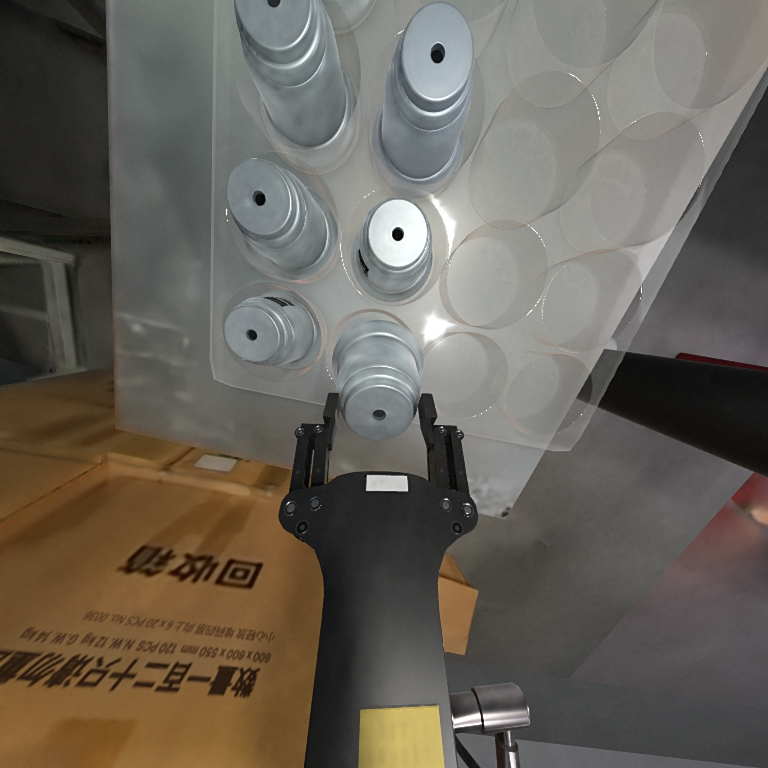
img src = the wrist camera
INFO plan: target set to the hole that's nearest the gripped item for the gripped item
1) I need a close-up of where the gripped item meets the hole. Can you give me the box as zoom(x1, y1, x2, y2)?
zoom(250, 240, 470, 460)
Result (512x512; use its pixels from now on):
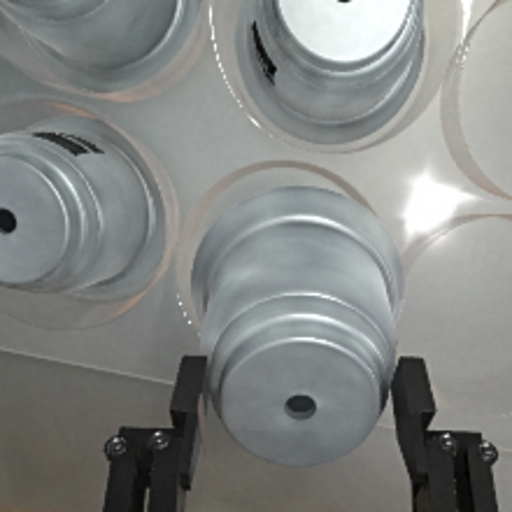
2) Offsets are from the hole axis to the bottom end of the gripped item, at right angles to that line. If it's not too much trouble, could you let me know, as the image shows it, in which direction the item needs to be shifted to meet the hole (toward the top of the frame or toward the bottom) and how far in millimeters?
Toward the top of the frame, 4.7 mm
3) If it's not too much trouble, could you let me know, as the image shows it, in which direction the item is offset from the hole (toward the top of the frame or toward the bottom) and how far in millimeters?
Toward the bottom of the frame, 4.7 mm
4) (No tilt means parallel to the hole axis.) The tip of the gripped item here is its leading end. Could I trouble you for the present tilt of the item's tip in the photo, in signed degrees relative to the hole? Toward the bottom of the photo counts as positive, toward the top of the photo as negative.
-13°
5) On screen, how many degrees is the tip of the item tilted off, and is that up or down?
13°, up
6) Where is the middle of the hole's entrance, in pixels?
x=283, y=273
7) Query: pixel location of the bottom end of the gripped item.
x=298, y=291
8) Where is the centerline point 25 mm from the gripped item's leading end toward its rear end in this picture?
x=298, y=318
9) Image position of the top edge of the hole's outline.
x=281, y=158
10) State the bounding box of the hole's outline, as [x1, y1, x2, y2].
[174, 159, 390, 374]
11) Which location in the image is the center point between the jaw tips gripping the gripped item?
x=302, y=376
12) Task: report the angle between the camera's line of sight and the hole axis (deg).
10
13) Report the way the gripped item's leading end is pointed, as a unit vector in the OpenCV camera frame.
[-0.03, -0.50, 0.87]
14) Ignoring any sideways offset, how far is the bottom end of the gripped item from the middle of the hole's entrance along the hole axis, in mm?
Can't tell exactly from nearly end-on: probably 12 to 38 mm. A look from the side would settle it.
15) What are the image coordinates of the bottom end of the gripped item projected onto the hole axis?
x=282, y=281
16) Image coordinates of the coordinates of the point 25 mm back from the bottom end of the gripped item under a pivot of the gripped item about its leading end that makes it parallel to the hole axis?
x=298, y=304
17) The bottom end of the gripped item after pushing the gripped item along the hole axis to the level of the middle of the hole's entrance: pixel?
x=298, y=283
